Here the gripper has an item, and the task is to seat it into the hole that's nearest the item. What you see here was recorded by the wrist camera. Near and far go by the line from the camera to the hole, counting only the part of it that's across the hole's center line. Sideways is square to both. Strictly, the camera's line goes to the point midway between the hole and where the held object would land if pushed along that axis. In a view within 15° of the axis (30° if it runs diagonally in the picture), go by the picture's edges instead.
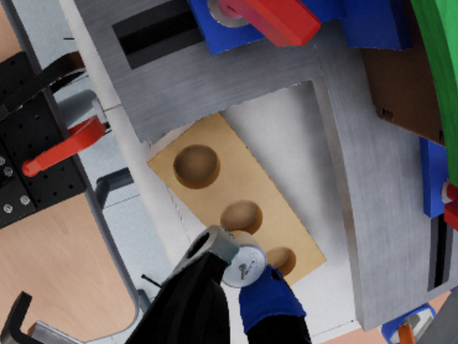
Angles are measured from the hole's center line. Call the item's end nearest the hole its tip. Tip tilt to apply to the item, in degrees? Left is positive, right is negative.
-6°
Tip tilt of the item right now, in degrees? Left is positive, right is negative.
+6°
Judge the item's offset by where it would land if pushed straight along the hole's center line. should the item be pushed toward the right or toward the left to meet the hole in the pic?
toward the right
